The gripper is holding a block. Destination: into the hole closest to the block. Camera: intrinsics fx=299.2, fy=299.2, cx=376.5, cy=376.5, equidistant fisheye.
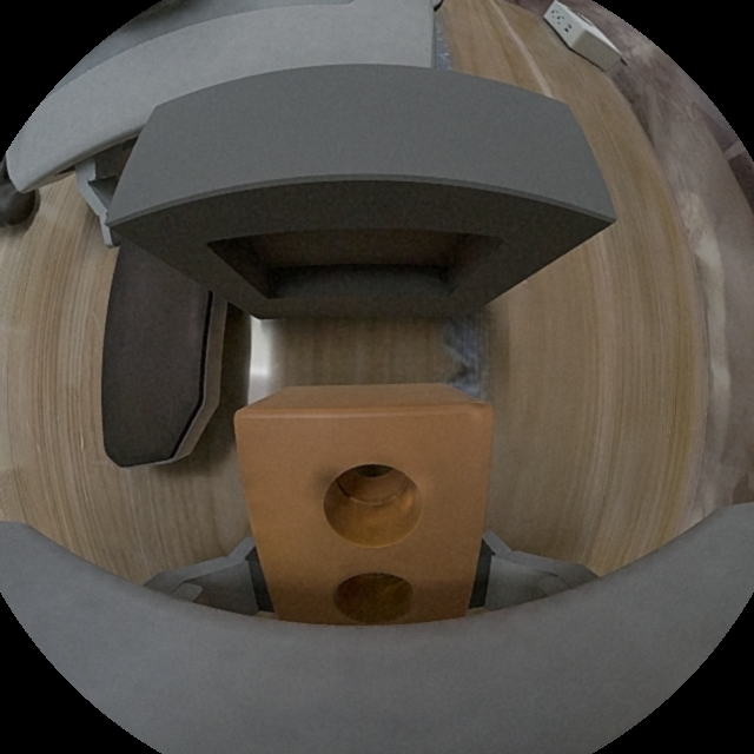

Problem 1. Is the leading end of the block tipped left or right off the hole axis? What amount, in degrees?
0.9° left
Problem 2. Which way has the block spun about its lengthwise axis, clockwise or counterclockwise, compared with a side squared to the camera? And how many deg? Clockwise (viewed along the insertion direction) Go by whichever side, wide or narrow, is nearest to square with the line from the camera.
1.3° counterclockwise
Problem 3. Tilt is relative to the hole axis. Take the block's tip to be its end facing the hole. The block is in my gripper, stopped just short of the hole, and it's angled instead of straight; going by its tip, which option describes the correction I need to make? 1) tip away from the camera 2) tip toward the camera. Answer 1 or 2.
1
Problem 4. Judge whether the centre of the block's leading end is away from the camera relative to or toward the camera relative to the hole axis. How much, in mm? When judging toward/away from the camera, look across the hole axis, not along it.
8.6 mm away
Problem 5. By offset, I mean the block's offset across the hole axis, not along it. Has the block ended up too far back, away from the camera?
Yes
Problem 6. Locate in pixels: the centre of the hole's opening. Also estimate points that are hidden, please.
x=355, y=270
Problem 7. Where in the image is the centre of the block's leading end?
x=364, y=393
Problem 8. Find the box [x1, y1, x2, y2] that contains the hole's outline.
[203, 238, 506, 299]
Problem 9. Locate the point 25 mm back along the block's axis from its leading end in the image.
x=367, y=485
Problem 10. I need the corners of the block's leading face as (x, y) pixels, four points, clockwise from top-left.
x=230, y=409, x=283, y=386, x=448, y=382, x=496, y=403
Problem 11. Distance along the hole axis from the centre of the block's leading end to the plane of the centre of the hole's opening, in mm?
28.4 mm
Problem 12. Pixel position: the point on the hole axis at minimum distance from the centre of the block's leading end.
x=356, y=395
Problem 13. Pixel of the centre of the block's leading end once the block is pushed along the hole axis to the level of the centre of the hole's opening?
x=363, y=282
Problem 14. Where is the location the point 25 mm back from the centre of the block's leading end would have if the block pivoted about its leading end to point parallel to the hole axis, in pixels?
x=365, y=489
